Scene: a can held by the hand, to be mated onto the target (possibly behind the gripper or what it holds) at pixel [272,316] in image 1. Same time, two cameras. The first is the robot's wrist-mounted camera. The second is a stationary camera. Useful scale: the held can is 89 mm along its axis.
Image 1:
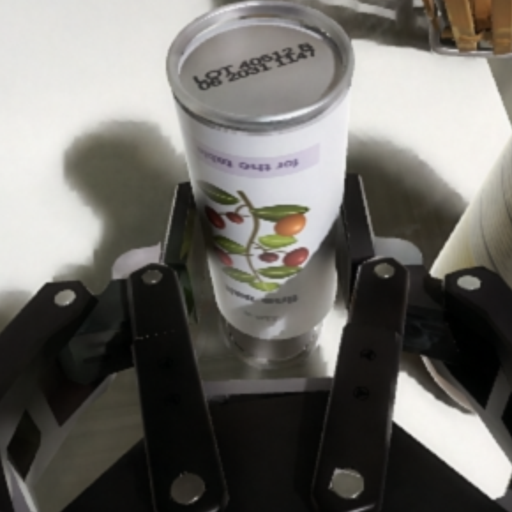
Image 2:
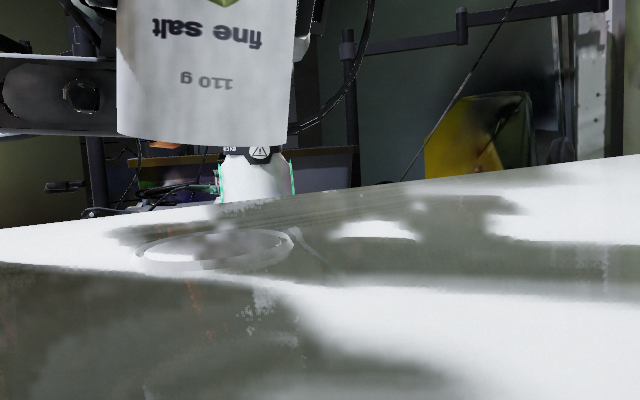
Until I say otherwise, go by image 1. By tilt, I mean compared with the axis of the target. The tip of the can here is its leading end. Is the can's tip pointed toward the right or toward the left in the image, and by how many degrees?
Toward the right, 6°
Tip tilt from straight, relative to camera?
8° toward the camera.
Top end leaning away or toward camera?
away
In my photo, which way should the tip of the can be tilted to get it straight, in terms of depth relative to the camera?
Away from the camera
